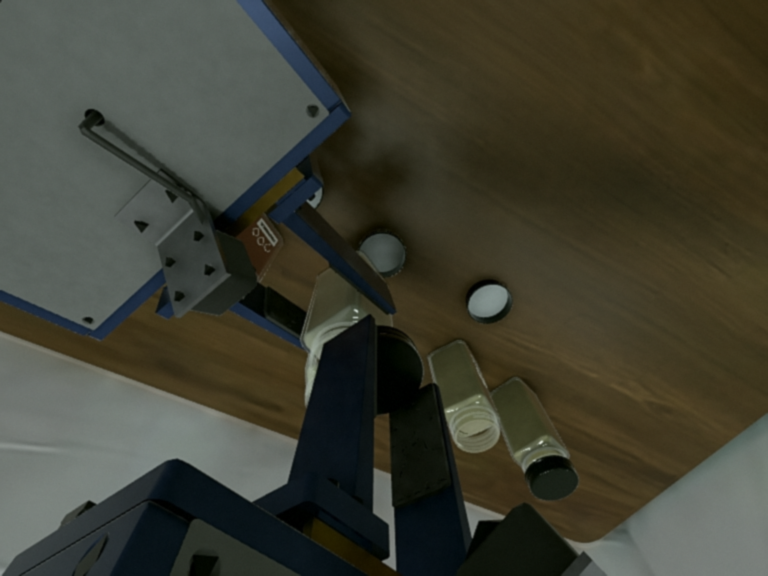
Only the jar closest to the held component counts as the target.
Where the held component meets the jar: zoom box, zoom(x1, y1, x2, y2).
zoom(220, 230, 450, 460)
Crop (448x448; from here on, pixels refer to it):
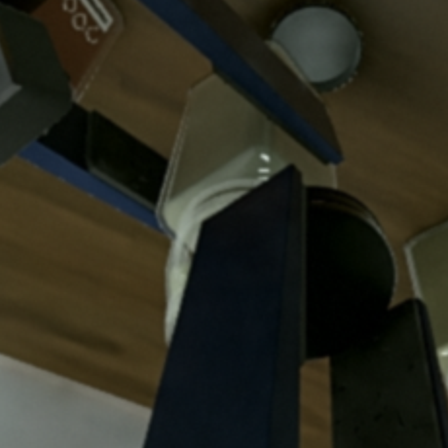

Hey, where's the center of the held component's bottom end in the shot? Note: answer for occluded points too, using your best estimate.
(303, 261)

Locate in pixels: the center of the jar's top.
(246, 270)

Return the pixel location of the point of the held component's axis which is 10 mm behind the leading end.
(311, 284)

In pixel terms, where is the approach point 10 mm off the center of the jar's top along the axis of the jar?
(244, 296)

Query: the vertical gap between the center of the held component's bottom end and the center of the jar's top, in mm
5.0

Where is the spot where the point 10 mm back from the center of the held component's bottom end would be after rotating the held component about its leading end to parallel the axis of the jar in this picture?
(304, 288)

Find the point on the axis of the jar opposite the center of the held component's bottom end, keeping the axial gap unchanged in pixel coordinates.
(245, 283)

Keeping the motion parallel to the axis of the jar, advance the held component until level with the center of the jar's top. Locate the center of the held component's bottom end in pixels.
(303, 249)

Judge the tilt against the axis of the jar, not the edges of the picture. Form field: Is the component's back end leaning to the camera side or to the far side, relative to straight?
The back end leans 6° to the camera side.

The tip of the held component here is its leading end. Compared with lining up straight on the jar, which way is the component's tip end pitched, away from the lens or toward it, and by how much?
Away from the lens, 6°

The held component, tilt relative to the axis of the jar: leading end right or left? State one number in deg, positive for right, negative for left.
-10

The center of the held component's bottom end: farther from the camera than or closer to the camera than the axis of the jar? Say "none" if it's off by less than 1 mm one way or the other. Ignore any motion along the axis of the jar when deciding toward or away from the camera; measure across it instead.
Closer
